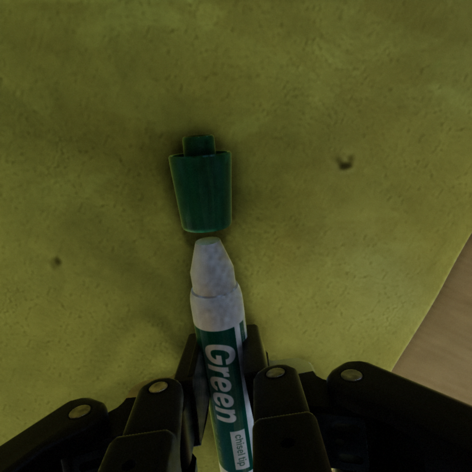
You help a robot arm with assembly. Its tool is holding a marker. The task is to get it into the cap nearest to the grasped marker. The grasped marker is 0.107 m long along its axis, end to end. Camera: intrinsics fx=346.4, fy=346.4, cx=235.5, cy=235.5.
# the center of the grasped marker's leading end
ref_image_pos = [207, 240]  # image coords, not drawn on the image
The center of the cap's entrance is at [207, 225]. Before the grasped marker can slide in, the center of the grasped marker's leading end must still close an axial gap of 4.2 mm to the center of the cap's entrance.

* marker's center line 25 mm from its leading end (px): [218, 309]
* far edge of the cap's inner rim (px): [206, 219]
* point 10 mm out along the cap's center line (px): [210, 254]
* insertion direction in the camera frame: [-0.07, -0.95, -0.31]
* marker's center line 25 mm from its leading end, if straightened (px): [214, 309]
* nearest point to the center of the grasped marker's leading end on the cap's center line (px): [208, 237]
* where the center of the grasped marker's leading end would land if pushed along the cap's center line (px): [206, 228]
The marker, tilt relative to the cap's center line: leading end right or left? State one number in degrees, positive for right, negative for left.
-3
